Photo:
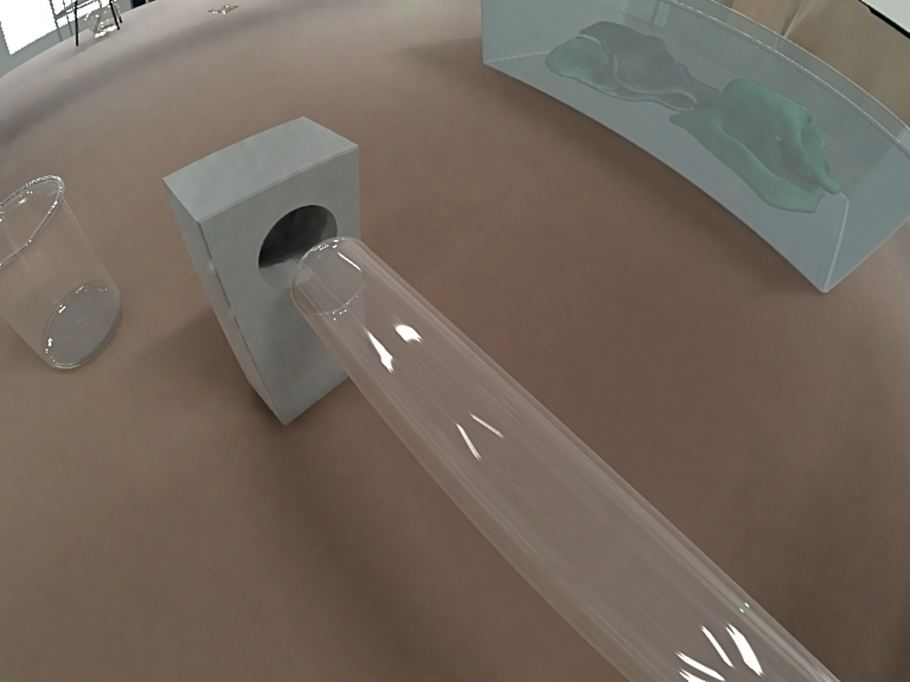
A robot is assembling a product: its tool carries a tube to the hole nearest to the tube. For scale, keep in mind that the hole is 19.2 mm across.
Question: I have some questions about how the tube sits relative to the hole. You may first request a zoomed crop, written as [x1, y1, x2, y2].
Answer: [190, 90, 630, 530]
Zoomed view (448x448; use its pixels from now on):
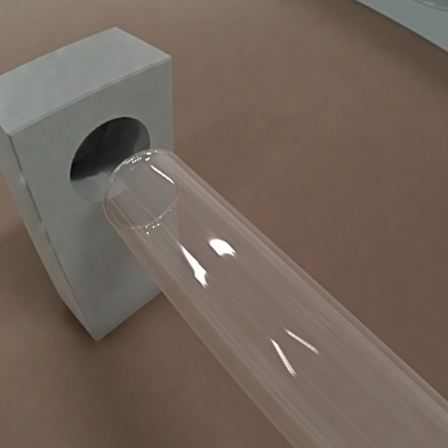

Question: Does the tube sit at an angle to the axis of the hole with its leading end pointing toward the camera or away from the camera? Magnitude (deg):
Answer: away, 11°

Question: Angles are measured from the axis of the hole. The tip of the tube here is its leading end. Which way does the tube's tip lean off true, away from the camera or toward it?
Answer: Away

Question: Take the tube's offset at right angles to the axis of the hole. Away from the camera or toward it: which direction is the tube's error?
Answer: Away from the camera.

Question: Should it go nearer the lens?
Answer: Yes
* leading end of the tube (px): [144, 190]
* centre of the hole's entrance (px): [111, 161]
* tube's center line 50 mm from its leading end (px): [329, 384]
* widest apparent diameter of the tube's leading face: 94 px
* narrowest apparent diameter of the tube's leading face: 68 px
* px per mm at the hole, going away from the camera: 3.4
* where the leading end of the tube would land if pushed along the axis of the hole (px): [119, 167]
